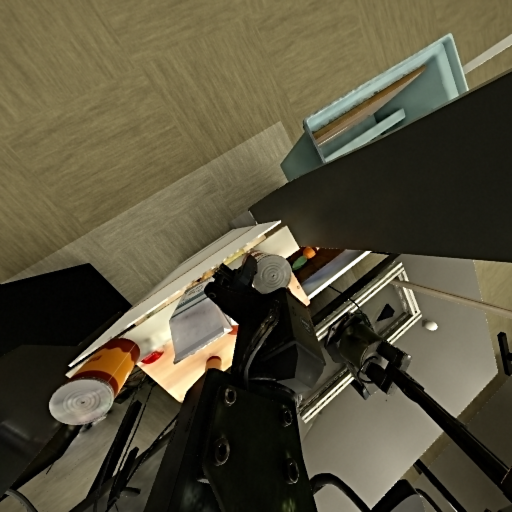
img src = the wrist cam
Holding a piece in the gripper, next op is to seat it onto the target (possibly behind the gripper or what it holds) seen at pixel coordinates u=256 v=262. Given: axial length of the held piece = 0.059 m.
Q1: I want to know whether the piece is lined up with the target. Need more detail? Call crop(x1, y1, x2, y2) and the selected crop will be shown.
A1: crop(190, 200, 350, 360)
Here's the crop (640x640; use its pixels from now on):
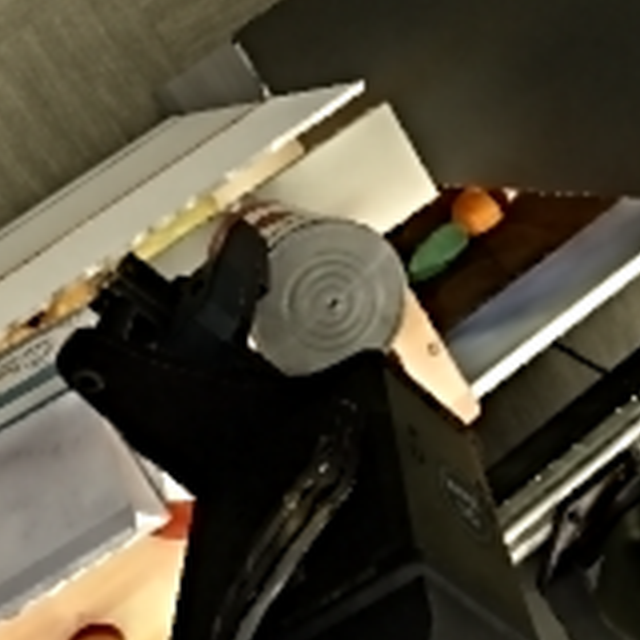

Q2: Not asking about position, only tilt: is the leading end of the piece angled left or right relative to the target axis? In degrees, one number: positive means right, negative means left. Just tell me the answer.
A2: -1

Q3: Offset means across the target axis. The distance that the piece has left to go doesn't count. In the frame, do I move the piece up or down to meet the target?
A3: up

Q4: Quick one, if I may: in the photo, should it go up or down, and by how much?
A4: Up, 3 mm

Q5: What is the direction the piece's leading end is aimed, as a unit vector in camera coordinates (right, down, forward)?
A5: [-0.26, -0.12, 0.96]

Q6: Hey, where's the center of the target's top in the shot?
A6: (266, 251)

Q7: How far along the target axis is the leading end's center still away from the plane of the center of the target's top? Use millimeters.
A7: Unclear from this far: roughly 0 to 12 mm. A closer look would help.

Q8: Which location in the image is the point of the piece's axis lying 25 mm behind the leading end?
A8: (288, 276)

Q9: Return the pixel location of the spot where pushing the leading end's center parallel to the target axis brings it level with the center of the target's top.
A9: (266, 260)

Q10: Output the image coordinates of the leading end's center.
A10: (266, 261)
